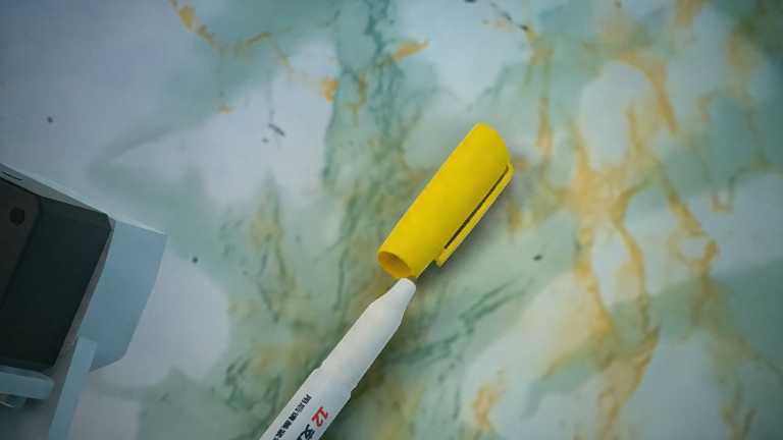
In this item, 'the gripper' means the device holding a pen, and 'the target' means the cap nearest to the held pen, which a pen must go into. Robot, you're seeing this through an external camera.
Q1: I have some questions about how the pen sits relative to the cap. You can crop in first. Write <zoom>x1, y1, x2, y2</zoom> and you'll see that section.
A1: <zoom>300, 230, 460, 390</zoom>
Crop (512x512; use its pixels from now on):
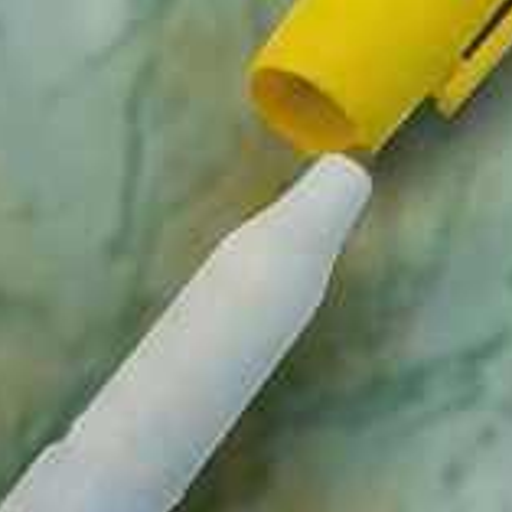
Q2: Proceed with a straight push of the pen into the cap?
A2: Not yet. Swing the pen's tail end 3° nearer to the camera, pivoting on its leading end. Move the pen 5 mm to the left and 7 mm further from the camera. Then push it straight in.
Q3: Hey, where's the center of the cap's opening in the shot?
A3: [306, 116]
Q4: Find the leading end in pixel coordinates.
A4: [368, 146]
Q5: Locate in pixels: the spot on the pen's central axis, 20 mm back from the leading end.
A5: [207, 355]
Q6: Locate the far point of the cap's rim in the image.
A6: [288, 140]
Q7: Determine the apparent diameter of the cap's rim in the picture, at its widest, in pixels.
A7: 131
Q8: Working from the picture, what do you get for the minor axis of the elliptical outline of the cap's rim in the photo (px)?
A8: 59
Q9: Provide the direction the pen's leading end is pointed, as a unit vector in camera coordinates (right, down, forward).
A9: [0.56, -0.72, 0.41]
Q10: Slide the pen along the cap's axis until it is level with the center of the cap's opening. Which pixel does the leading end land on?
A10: [386, 124]
